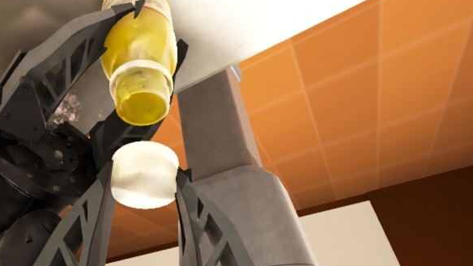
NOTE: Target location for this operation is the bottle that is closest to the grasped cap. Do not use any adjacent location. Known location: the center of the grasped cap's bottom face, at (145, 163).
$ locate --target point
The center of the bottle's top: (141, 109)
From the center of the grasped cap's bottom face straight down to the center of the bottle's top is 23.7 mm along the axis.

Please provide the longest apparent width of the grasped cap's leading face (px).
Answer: 66 px
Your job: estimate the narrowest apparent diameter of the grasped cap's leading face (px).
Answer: 41 px
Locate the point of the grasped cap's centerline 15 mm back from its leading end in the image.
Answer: (144, 189)
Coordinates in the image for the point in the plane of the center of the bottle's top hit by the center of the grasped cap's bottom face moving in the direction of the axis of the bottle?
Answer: (142, 123)
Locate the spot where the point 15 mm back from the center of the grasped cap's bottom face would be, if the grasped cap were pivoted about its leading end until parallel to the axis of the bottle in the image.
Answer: (147, 191)
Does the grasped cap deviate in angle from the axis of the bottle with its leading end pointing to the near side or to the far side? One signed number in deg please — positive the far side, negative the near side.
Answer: 7
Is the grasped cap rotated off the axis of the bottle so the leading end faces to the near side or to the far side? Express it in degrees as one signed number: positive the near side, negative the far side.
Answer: -7
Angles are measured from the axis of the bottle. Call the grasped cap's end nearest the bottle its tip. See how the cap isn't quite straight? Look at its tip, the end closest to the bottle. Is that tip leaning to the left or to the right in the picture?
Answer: Right
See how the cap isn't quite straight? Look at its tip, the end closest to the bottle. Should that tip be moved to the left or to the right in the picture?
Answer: Left
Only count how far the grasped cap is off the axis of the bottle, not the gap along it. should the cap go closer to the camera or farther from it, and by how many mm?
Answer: closer to the camera, 11.2 mm
